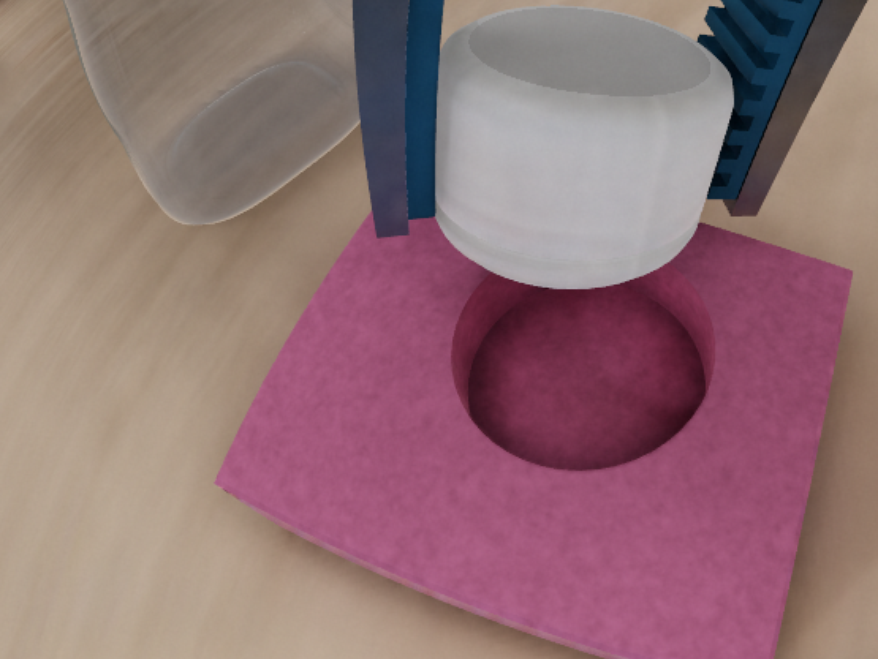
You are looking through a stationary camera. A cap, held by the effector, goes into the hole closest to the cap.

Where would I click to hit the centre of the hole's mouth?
(582, 341)
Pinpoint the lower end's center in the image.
(564, 211)
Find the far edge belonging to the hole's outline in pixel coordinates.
(574, 237)
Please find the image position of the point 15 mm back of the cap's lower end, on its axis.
(581, 101)
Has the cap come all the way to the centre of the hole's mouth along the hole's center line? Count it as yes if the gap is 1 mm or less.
No
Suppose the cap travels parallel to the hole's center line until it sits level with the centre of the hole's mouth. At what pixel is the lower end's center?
(568, 272)
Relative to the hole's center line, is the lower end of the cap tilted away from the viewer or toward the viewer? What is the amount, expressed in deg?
13° toward
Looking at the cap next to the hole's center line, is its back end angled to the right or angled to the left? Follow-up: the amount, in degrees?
9° right
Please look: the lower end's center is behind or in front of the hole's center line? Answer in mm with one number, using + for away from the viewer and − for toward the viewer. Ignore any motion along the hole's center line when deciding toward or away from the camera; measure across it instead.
11.3
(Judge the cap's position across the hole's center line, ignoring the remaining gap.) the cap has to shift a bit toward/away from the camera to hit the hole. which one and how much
toward, 11.3 mm
